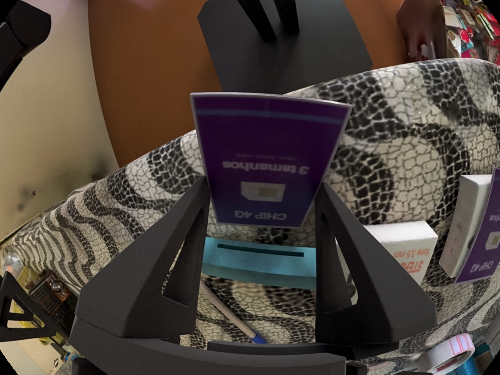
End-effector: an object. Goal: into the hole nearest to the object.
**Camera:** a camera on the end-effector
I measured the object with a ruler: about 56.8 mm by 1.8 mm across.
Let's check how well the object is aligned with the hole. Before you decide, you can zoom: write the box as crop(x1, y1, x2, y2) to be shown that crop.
crop(100, 50, 360, 310)
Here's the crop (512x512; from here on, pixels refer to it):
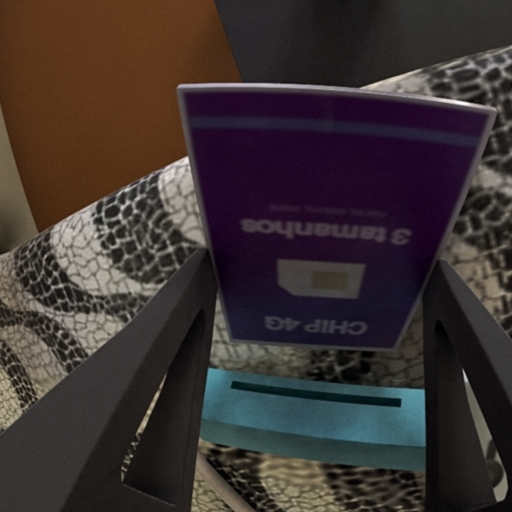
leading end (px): (313, 345)
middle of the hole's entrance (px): (312, 395)
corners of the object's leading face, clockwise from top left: (230, 337), (395, 347), (395, 352), (230, 342)
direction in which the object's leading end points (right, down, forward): [-0.02, 0.61, 0.79]
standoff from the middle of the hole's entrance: 6 mm
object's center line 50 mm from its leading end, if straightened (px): (287, 231)
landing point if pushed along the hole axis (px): (315, 356)
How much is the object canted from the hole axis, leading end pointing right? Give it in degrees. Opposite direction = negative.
-9
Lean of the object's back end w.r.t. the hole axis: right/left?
right
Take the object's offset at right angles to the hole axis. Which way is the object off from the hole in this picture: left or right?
right
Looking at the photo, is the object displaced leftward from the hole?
No
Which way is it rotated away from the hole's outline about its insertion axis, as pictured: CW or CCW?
CCW
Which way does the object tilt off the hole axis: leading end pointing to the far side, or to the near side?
far side
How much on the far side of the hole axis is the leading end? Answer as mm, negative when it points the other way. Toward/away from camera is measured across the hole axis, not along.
+15
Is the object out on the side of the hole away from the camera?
Yes
